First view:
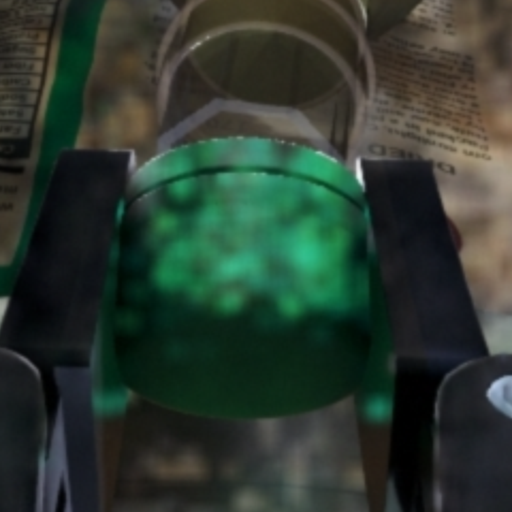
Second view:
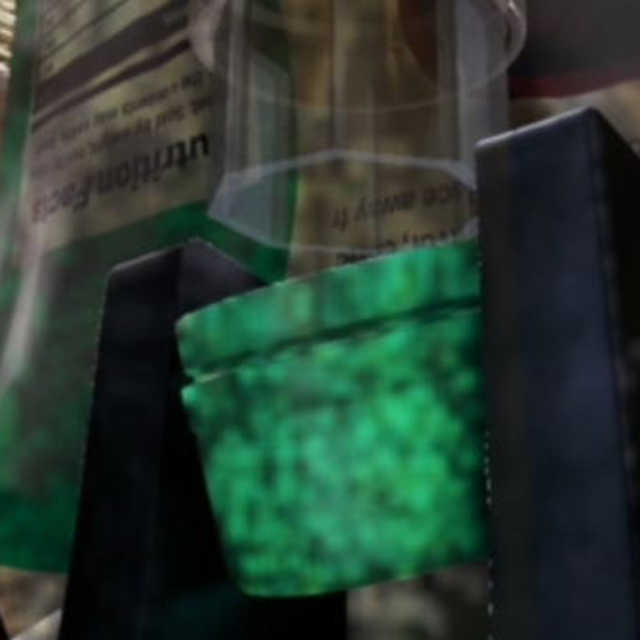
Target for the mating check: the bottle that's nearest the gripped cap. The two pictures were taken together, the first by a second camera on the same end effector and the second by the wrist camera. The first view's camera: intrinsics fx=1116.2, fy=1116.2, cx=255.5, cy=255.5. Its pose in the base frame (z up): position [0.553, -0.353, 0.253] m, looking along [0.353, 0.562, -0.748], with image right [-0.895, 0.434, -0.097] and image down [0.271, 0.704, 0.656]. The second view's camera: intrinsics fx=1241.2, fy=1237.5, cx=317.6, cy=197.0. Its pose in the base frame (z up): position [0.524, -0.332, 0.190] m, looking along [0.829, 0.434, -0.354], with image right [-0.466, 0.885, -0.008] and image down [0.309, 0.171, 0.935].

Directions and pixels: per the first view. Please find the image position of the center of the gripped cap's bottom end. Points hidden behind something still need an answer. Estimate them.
[245, 212]

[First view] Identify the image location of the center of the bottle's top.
[248, 181]

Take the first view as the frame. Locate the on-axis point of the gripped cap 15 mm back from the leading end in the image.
[242, 346]

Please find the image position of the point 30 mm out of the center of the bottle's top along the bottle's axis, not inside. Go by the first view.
[212, 398]

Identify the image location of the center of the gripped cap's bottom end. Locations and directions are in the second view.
[359, 280]

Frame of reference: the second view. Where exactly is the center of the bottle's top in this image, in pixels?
[356, 209]

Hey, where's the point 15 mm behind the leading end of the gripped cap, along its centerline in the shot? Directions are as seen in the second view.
[415, 505]

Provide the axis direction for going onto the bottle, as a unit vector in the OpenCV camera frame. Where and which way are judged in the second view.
[0.01, -0.94, 0.35]

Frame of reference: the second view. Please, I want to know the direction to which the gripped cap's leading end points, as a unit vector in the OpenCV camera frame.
[-0.24, -0.96, 0.15]

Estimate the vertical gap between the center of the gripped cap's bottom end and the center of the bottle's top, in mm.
5.1 mm

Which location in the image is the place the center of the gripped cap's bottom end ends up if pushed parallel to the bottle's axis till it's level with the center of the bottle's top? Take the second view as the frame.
[358, 208]

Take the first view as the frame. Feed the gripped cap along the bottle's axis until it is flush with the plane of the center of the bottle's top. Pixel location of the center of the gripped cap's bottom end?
[250, 181]

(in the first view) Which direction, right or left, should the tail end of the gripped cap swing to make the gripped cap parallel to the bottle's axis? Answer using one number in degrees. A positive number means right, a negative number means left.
-7

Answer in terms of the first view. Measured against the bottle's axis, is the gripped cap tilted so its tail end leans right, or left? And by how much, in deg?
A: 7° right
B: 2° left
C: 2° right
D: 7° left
A

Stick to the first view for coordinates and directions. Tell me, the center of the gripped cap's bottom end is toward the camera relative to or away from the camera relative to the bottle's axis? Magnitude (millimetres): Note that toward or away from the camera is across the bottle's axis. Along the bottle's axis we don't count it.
0.0 mm

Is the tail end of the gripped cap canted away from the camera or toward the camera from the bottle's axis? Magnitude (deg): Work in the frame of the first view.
away, 17°

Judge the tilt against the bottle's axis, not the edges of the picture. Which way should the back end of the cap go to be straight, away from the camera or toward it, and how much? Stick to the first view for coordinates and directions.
Toward the camera, 17 degrees.

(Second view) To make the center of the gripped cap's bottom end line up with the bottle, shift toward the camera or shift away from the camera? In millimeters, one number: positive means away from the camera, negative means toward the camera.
+0.1
